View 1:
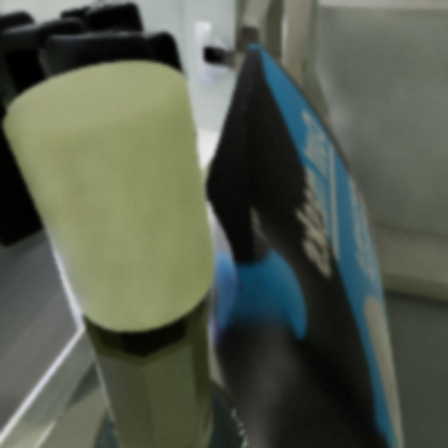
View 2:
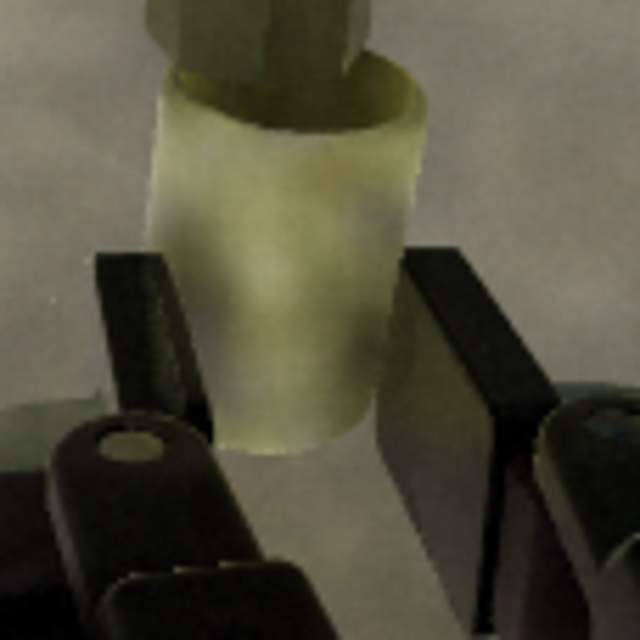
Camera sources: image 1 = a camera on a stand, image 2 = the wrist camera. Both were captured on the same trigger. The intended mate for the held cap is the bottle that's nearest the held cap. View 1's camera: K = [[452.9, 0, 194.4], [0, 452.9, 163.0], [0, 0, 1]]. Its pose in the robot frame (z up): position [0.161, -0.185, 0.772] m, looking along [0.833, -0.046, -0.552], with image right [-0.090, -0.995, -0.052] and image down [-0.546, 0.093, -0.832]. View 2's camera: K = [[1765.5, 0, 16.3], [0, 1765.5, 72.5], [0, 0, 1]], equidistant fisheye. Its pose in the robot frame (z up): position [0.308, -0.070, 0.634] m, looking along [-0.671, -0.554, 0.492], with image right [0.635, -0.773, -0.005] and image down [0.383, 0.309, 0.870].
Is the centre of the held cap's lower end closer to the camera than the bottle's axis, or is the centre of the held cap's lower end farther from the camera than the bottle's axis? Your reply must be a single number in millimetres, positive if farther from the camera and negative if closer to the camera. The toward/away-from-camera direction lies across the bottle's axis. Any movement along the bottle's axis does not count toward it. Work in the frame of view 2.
-2.6
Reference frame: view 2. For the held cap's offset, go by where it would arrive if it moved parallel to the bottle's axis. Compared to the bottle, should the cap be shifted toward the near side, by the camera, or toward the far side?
Toward the far side, 2.6 mm.
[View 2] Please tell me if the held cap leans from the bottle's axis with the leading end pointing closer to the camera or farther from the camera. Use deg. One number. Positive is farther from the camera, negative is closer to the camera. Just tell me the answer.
+4.8
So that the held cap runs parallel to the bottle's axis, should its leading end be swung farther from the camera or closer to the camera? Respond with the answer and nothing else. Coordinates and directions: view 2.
closer
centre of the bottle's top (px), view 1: (144, 309)
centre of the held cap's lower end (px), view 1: (146, 274)
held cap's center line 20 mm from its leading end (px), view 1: (121, 178)
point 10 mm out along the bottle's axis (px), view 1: (136, 266)
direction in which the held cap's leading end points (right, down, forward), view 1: [0.13, 0.85, 0.52]
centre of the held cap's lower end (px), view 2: (297, 79)
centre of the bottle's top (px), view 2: (257, 33)
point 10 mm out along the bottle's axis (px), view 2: (249, 125)
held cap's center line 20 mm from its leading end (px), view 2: (275, 265)
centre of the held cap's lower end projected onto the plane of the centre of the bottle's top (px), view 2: (300, 50)
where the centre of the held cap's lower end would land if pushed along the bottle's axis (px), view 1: (148, 286)
